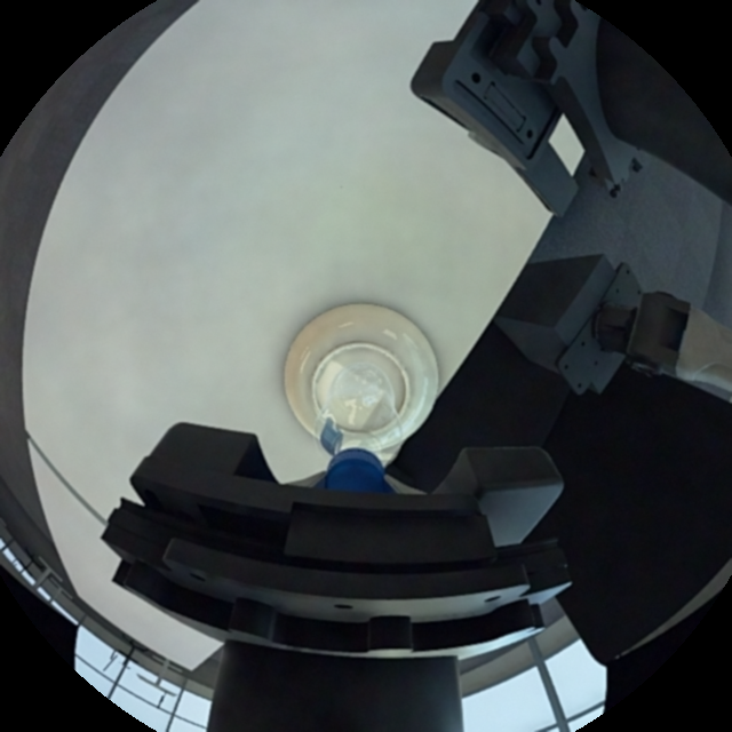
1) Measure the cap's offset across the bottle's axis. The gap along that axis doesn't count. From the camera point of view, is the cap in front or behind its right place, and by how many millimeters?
In front, 2.2 mm

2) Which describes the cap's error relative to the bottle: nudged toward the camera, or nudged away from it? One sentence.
It's nudged toward the camera.

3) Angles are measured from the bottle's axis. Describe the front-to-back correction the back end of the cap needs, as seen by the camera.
Leaning away from the camera

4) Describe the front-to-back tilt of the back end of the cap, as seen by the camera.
Leaning toward the camera

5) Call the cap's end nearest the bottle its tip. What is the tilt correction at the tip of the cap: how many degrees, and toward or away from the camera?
8.2° toward the camera
